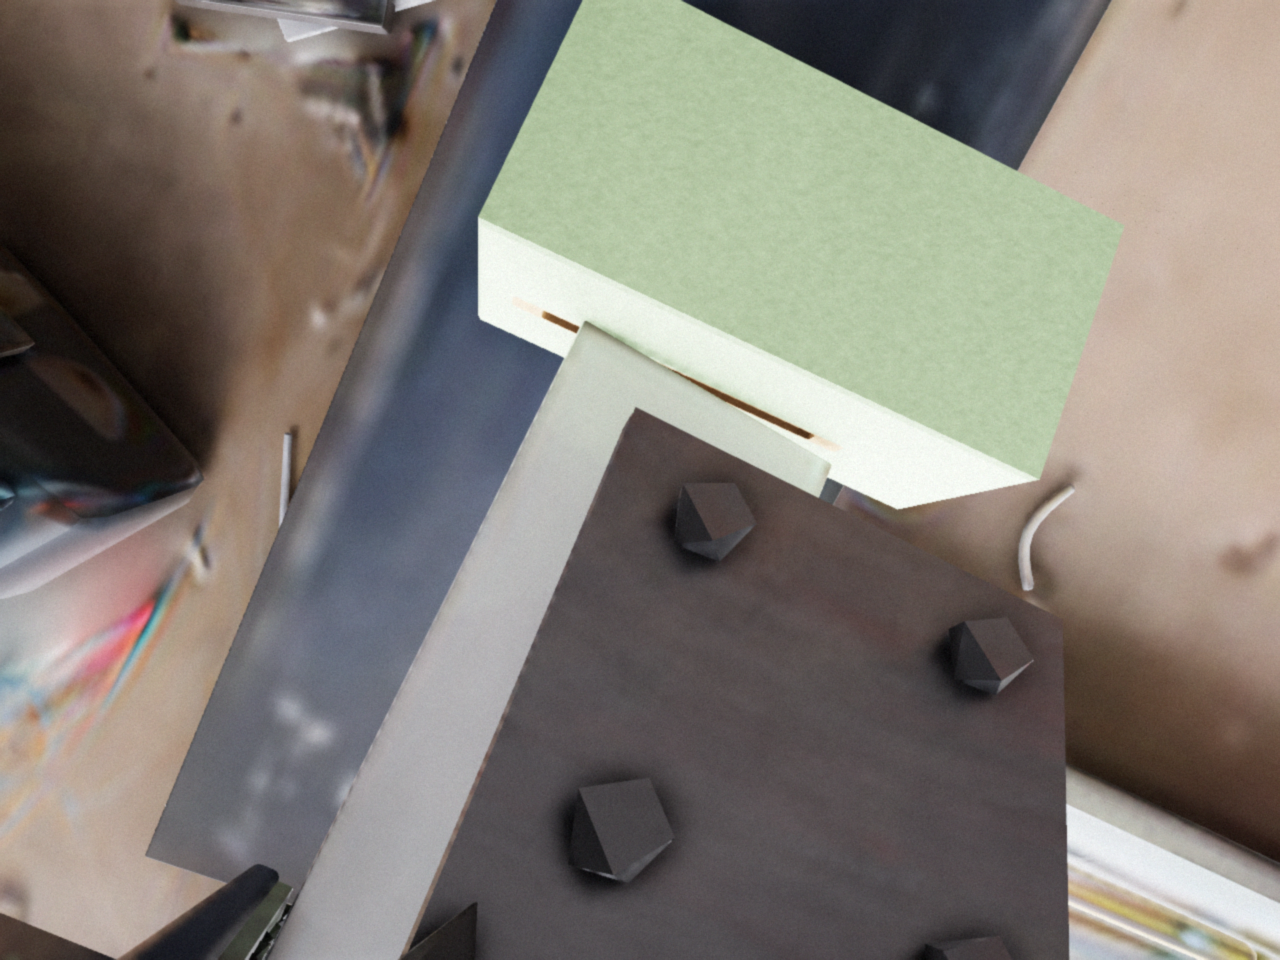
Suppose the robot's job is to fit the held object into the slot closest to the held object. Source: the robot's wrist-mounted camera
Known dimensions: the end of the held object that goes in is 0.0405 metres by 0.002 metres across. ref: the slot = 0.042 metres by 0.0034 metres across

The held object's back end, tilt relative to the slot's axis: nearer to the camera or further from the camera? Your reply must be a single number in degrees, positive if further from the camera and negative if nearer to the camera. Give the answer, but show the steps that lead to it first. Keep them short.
If it were straight, the held object would be seen about 73° from end-on
It's seen about 70° from end-on
Its back end leans 73 - 70 = 3° nearer to the camera, so its leading end points further from the camera
Final answer: -3
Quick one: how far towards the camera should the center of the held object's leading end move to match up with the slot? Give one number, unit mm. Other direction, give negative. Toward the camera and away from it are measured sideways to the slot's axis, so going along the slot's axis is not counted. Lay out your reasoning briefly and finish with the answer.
Leading end at (712, 390), slot at (679, 376)
Gap along the axis ≈ 0.8 mm
Pushed straight in, it lands at (714, 385)
Its miss has a component of 5.2 px nearer to the camera
Scale that way ≈ 2.15 px/mm
Offset = 5.2 / 2.15 = 2.4 mm
Final answer: -2.4
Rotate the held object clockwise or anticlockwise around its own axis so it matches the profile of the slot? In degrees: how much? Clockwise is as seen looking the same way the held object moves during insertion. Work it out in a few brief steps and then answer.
Across its leading end, its midline runs from (583, 320) to (832, 456)
Matched to the slot, that would run from (580, 325) to (840, 453)
So it's rolled about 6° clockwise
Final answer: 6° anticlockwise
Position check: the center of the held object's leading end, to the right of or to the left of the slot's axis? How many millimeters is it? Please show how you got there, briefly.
Leading end at (712, 390), slot at (679, 376)
Gap along the axis ≈ 0.8 mm
Pushed straight in, it lands at (714, 385)
Its miss has a component of 35.9 px to the right
Scale that way ≈ 7.18 px/mm
Offset = 35.9 / 7.18 = 5.0 mm
Final answer: 5.0 mm right
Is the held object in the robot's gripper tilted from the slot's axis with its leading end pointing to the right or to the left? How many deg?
1° right
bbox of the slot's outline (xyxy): [541, 309, 816, 439]
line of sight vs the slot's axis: 73°
